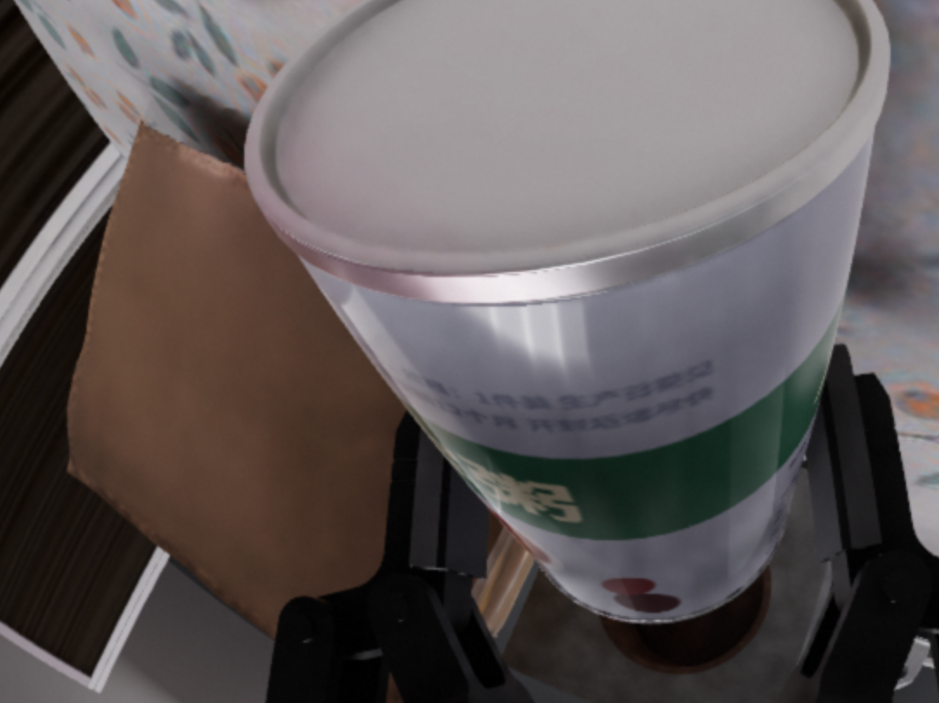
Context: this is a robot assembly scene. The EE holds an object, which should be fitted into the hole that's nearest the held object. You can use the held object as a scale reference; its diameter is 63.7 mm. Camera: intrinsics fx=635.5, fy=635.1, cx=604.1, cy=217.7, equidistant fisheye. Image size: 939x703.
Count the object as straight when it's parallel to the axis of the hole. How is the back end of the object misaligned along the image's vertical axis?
Tilted up
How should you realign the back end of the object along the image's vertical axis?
Tilt it down
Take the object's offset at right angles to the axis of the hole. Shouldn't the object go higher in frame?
No
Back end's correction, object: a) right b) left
b
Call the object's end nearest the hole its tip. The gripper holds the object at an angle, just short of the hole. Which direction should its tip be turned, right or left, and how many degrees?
Right, 12 degrees
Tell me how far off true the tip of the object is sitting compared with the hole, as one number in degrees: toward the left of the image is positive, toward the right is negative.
12°
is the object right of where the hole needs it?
yes
